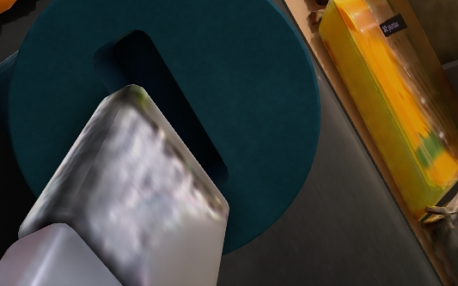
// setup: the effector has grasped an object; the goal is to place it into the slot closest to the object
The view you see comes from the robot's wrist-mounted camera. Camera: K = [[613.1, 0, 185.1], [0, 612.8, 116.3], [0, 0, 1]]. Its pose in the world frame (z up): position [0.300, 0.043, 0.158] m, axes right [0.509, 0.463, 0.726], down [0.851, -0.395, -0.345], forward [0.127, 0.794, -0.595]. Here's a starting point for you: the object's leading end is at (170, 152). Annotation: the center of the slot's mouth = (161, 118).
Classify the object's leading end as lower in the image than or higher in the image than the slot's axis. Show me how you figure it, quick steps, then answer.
Leading end at (170, 152), slot at (161, 118)
Gap along the axis ≈ 4.2 mm
Pushed straight in, it lands at (171, 148)
Its miss has a component of 29.2 px down in the image
Scale that way ≈ 4.39 px/mm
Offset = 29.2 / 4.39 = 6.7 mm
Answer: lower

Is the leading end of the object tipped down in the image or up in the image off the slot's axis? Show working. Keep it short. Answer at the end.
Leading end at (170, 152)
30 mm back along its center line: (137, 243)
If it were straight, that would be at (154, 195)
The difference has a component of 51.8 px down in the image
At about 5.54 px/mm, that's 51.8 / 5.54 = 9.4 mm
Its rear end leans asin(9.4 / 30) = 18° that way, so its leading end points up in the image
Answer: up

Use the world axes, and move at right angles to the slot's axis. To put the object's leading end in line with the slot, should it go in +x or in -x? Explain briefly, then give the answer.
Move right ≈ -2.3 mm, along [0.51, 0.41, 0.76]
Move down in the image ≈ -6.7 mm, along [0.86, -0.24, -0.45]
x: -2.3 × 0.51 + -6.7 × 0.86 = -6.9 mm
Answer: -x

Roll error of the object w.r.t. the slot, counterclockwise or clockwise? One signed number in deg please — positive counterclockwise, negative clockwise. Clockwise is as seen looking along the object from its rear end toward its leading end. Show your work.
Across its leading end, its midline runs from (121, 87) to (214, 212)
Matched to the slot, that would run from (123, 87) to (213, 213)
So it's rolled about 1° counterclockwise
Answer: 1

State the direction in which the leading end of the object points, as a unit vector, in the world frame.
[-0.21, 0.95, -0.23]

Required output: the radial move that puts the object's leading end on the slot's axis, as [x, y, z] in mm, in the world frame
[-6.9, 0.7, 1.3]

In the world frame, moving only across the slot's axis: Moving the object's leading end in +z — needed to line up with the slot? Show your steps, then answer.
Move right ≈ -2.3 mm, along [0.51, 0.41, 0.76]
Move down in the image ≈ -6.7 mm, along [0.86, -0.24, -0.45]
z: -2.3 × 0.76 + -6.7 × -0.45 = 1.3 mm
Answer: yes

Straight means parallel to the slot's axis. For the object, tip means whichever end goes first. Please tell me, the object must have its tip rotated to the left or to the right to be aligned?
To the left.

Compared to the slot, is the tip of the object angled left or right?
Right.

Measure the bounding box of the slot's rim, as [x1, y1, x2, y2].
[86, 22, 234, 210]

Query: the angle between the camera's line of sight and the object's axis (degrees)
34°

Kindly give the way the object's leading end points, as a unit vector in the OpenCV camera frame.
[0.17, -0.48, 0.86]
